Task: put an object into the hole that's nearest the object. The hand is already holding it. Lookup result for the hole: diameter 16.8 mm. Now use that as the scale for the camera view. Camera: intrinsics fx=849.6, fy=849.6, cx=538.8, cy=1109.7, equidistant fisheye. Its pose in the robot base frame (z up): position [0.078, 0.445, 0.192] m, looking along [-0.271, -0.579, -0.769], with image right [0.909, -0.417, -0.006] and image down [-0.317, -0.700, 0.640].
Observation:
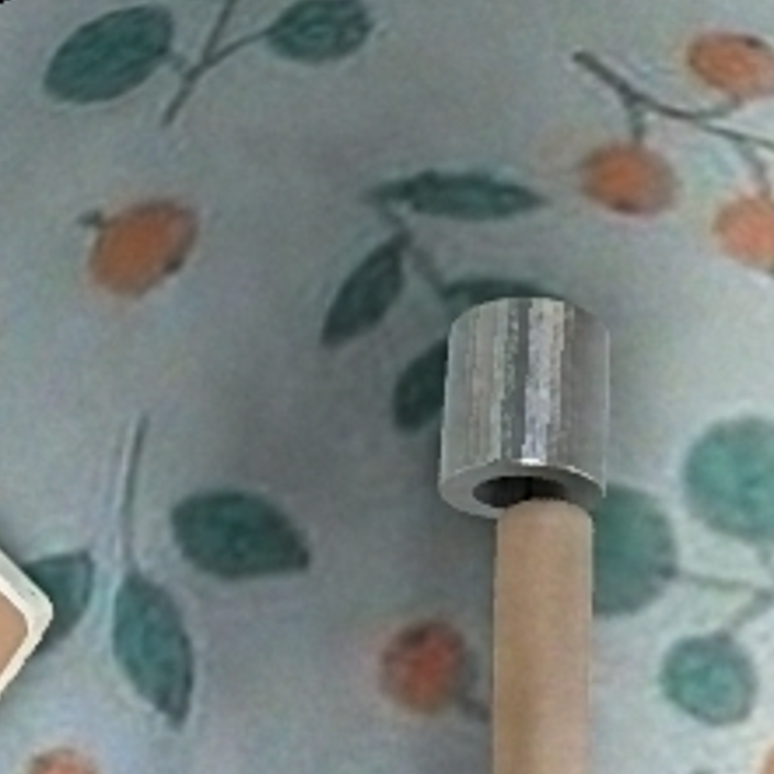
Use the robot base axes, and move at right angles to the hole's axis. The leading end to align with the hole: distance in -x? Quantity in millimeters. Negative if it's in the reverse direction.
3.6
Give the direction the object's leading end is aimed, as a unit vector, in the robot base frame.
[0.41, 0.86, -0.31]
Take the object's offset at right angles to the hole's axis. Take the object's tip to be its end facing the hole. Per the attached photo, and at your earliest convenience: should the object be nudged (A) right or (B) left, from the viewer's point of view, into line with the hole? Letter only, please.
B
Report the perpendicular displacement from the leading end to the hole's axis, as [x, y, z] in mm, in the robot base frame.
[-3.6, 1.7, -0.2]
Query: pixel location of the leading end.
(545, 503)
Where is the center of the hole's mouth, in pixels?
(522, 494)
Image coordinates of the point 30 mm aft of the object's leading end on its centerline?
(542, 667)
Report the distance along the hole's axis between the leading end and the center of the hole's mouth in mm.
1.8 mm
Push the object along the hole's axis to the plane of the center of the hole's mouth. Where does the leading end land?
(545, 494)
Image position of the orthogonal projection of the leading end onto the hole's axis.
(521, 503)
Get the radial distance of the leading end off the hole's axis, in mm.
4.0 mm
